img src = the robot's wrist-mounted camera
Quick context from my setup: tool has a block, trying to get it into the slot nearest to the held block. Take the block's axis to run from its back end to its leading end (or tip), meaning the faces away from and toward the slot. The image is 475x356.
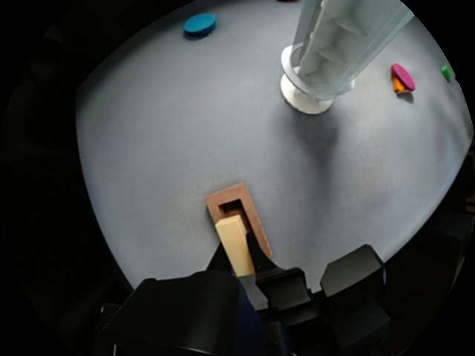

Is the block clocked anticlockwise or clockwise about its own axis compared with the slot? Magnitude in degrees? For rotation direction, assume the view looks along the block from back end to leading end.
1 degree clockwise

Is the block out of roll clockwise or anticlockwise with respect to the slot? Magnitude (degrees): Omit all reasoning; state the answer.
1 degree clockwise

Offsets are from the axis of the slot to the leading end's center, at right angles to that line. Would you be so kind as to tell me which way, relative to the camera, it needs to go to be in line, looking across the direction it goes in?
Toward the camera

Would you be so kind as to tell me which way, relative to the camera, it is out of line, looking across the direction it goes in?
Away from the camera

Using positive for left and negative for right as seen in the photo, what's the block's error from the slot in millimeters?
-4 mm

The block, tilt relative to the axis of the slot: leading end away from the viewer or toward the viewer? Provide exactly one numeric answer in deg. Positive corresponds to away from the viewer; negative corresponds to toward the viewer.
+2

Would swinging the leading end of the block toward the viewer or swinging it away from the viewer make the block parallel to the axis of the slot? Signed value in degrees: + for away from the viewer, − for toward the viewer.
-2

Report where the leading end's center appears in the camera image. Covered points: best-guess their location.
[239, 242]

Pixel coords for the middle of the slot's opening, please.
[239, 228]

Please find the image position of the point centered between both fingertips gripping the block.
[235, 240]

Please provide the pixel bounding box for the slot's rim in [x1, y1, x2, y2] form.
[218, 199, 260, 253]

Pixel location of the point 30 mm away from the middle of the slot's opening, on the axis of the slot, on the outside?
[236, 238]

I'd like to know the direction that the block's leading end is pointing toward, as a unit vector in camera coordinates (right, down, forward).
[0.10, 0.02, 0.99]

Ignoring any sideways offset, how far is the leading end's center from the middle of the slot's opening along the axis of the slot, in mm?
Can't tell exactly from this far: probably 0 to 19 mm. A closer look would settle it.

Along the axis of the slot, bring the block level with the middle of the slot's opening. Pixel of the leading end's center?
[240, 239]
